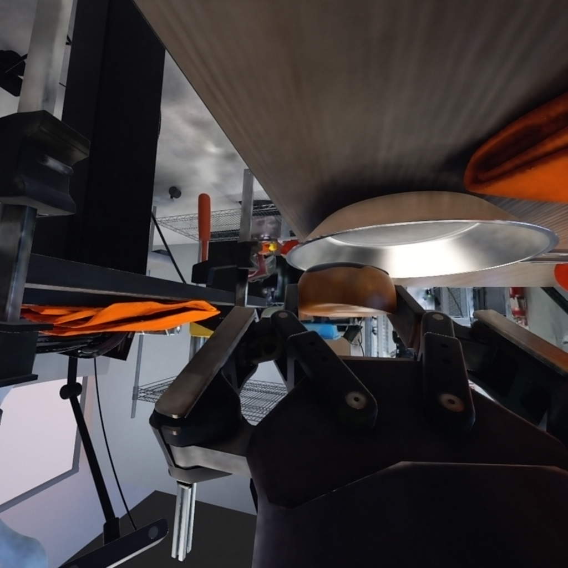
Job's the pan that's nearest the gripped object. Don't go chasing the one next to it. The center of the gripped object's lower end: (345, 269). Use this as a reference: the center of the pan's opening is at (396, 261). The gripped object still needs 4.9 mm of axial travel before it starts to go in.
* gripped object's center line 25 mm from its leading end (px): (344, 308)
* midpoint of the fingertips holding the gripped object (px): (341, 295)
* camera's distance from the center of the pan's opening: 17.2 cm
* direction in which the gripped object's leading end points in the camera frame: [0.06, -0.98, 0.19]
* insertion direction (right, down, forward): [0.03, -0.99, 0.12]
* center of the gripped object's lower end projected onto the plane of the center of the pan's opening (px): (345, 262)
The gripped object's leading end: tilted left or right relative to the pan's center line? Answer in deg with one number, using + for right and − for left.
0.4
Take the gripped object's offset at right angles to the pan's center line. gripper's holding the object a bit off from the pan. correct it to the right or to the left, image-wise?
to the right
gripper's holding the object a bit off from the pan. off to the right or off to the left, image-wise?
to the left
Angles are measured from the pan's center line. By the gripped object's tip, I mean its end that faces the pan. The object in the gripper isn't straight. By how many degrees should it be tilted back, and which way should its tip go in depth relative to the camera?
4.5°, tip toward the camera
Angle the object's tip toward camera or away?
toward
